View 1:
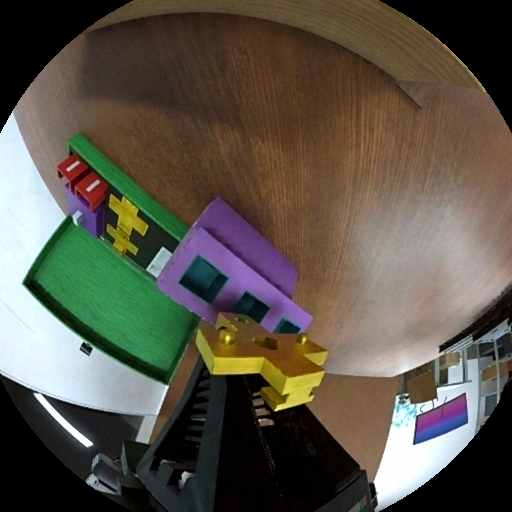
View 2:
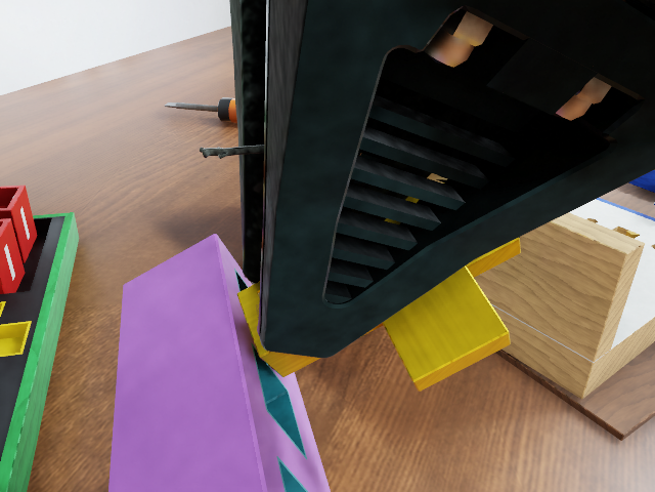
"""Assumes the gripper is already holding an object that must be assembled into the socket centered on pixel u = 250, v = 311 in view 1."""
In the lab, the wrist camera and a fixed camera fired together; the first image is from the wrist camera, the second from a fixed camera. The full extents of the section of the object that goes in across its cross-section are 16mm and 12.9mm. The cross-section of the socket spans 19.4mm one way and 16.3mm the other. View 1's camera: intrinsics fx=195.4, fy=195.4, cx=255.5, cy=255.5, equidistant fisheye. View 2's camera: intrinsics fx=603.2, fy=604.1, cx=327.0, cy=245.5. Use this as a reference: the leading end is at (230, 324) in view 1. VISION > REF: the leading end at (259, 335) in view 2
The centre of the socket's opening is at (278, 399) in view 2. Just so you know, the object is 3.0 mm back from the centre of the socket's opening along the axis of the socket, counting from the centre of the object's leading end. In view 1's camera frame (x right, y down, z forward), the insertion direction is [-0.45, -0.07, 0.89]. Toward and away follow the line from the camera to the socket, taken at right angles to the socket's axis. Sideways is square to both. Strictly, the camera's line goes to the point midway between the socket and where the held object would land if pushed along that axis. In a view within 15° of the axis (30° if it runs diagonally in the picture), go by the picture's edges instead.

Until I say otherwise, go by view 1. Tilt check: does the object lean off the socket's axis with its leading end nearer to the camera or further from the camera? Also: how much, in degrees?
Nearer, 1°
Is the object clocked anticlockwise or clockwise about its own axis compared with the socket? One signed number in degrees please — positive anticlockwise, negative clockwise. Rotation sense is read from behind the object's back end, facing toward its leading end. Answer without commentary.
22
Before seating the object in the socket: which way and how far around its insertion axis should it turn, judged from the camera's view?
clockwise 22°
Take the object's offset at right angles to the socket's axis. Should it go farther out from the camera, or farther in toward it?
Farther out from the camera, 5.5 mm.
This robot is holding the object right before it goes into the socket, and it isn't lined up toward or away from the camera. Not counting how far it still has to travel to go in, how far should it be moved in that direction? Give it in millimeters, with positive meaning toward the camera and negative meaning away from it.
-5.5 mm
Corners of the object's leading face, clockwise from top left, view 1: (219, 311), (247, 314), (241, 336), (213, 334)
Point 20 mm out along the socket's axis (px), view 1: (269, 324)
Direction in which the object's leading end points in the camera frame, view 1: [-0.47, -0.08, 0.88]
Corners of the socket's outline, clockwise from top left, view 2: (252, 345), (287, 391), (305, 456), (267, 409)
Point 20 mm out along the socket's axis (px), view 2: (362, 353)
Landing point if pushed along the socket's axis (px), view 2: (247, 343)
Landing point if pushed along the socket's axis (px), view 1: (228, 322)
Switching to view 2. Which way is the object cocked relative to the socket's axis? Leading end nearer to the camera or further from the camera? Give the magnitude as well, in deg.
Further, 1°
